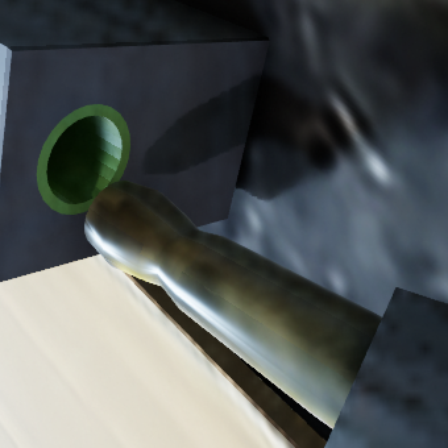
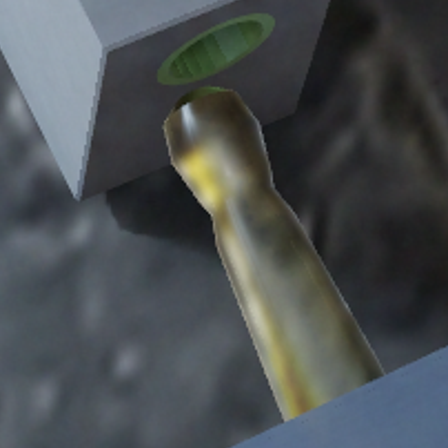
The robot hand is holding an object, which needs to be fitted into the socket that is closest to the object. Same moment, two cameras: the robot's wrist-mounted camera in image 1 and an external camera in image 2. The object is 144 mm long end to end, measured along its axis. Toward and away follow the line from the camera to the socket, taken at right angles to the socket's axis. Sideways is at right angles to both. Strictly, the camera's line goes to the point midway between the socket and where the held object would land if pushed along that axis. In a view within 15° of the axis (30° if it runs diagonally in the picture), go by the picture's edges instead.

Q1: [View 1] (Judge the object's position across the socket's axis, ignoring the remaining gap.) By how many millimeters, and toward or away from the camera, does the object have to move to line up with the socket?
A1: 2.9 mm toward the camera.
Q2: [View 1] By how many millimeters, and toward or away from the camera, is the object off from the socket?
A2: 2.9 mm away from the camera.
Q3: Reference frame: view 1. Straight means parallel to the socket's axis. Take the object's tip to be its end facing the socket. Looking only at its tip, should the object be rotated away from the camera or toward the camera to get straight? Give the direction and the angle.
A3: Away from the camera, 4.0°
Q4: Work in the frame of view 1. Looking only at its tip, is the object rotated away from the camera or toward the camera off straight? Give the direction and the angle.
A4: Toward the camera, 4.0°
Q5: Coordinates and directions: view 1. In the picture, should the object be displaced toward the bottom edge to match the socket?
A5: No
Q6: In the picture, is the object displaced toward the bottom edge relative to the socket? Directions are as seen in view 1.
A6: Yes
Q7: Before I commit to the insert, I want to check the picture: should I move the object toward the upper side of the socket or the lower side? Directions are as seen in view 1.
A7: Move it toward the upper side in the picture.
